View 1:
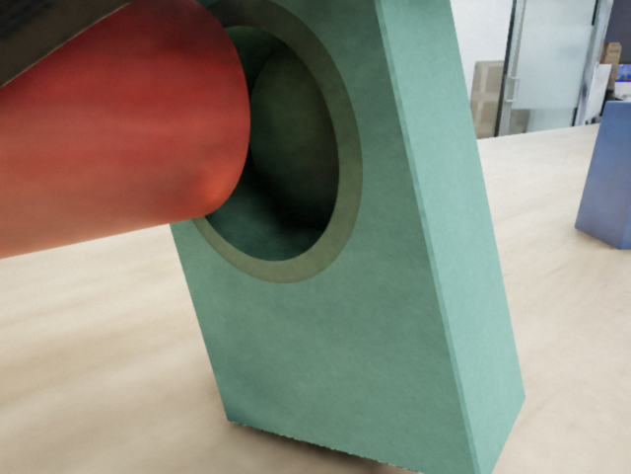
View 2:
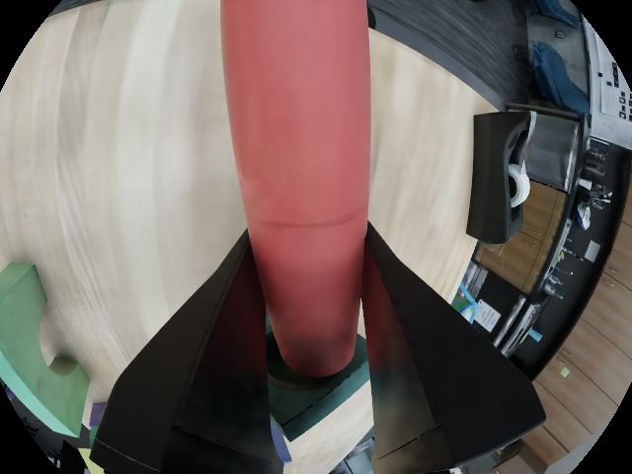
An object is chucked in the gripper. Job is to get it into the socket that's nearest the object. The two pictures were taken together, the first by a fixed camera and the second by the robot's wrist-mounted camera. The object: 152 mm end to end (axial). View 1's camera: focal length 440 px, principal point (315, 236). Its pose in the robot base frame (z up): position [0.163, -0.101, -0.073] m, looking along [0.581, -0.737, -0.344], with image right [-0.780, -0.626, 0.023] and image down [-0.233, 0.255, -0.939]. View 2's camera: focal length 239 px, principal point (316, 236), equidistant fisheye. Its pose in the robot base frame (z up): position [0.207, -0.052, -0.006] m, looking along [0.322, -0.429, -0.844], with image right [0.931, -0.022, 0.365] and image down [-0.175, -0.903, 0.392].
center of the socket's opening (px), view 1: (246, 151)
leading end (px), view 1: (177, 112)
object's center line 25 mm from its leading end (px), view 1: (27, 105)
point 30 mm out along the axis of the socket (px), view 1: (92, 175)
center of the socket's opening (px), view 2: (297, 350)
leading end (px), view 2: (316, 345)
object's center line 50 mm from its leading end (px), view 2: (310, 270)
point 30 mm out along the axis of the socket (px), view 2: (291, 312)
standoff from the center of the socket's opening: 9 mm
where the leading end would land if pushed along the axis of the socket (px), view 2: (317, 354)
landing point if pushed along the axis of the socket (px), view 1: (213, 110)
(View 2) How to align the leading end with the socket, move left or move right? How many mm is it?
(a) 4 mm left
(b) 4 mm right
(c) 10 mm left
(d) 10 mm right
c
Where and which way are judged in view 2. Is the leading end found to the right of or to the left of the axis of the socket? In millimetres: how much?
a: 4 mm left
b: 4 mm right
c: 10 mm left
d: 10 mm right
d
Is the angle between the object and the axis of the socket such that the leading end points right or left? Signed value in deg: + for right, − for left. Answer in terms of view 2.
0.5
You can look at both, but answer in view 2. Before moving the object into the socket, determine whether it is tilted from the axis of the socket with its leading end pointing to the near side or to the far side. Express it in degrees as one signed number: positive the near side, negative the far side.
-5.3
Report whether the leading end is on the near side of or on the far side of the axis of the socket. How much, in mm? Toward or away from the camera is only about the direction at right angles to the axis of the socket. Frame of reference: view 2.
near side, 4 mm
